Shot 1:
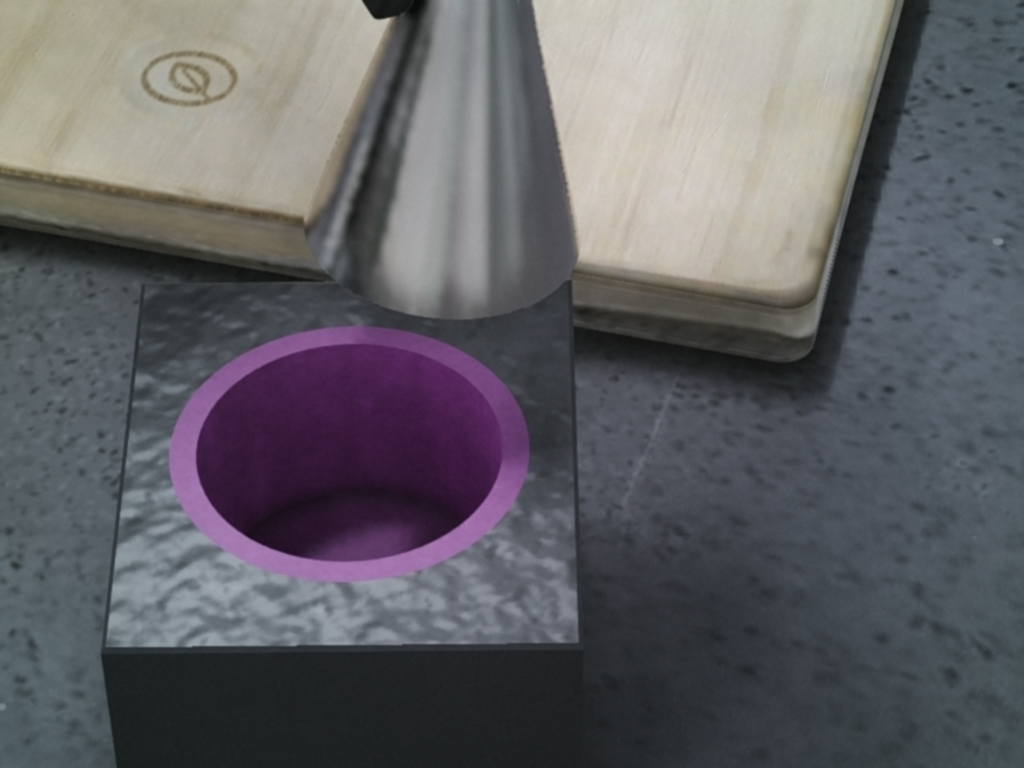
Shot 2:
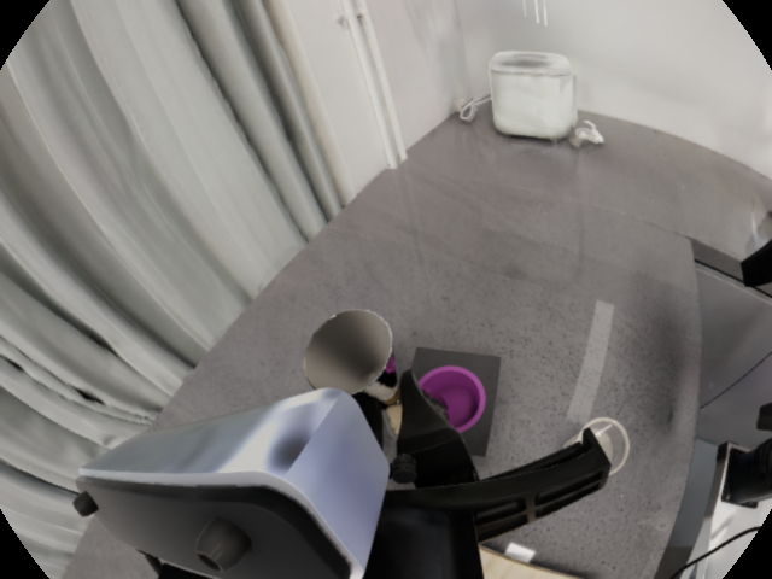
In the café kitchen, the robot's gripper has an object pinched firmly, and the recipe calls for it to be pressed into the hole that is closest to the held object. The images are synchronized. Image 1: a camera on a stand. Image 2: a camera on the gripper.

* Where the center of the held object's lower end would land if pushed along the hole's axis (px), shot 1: (445, 340)
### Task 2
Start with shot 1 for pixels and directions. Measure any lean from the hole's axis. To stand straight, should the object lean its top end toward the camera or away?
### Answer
toward
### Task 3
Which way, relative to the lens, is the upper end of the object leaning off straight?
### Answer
Away from the lens
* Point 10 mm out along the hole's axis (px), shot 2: (447, 394)
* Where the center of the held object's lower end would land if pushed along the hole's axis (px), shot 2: (421, 425)
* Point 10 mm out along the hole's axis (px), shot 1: (347, 406)
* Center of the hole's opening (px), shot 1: (349, 449)
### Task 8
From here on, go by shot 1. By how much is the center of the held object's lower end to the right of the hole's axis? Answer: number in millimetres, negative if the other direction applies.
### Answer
+17.2
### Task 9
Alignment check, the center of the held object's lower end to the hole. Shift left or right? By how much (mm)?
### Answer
Left, 17.2 mm
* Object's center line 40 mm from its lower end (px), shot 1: (463, 36)
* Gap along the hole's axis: 25.2 mm
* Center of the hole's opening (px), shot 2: (448, 399)
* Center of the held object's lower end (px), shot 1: (442, 232)
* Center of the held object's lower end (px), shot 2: (417, 417)
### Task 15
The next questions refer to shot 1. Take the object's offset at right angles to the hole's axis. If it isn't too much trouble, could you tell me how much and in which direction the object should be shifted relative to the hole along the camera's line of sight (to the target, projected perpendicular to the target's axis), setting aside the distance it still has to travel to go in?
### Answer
25.7 mm toward the camera
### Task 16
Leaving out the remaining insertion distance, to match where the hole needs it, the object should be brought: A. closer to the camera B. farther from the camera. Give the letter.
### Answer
A
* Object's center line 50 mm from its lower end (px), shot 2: (394, 397)
